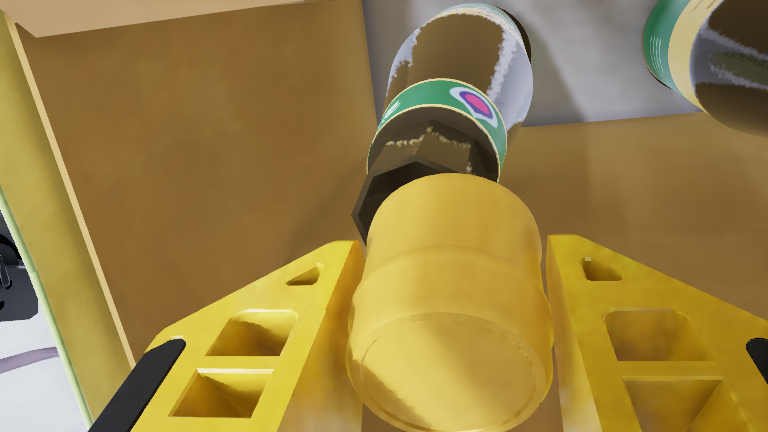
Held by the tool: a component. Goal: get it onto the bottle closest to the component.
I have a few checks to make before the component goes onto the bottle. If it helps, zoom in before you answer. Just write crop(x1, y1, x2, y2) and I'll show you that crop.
crop(290, 92, 630, 432)
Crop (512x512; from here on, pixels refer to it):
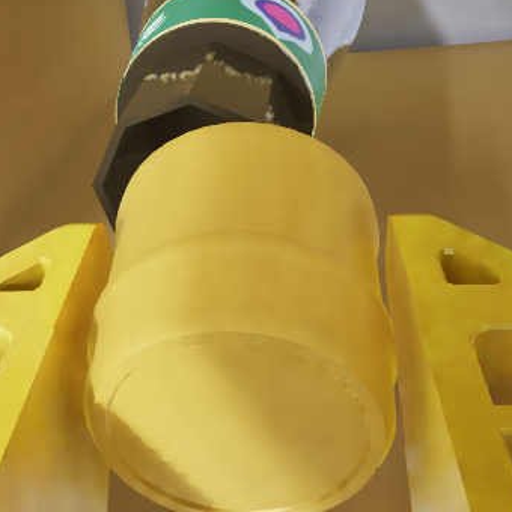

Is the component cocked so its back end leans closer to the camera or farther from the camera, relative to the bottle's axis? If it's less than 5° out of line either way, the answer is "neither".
farther

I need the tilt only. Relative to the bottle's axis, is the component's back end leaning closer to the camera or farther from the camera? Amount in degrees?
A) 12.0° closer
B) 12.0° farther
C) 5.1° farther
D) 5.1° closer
B

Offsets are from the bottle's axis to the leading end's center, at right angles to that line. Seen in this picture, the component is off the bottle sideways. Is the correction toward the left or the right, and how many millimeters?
Toward the left, 8.7 mm

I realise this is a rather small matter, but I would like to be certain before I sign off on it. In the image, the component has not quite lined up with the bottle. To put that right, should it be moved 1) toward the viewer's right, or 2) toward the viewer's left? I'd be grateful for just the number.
2

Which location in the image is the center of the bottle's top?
(189, 191)

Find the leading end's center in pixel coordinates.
(245, 230)

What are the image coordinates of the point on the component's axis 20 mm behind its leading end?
(239, 338)

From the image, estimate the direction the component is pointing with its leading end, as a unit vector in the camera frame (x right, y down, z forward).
[0.12, -0.58, 0.81]

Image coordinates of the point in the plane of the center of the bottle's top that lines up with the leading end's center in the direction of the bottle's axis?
(249, 207)

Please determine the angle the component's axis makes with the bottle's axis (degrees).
13.2
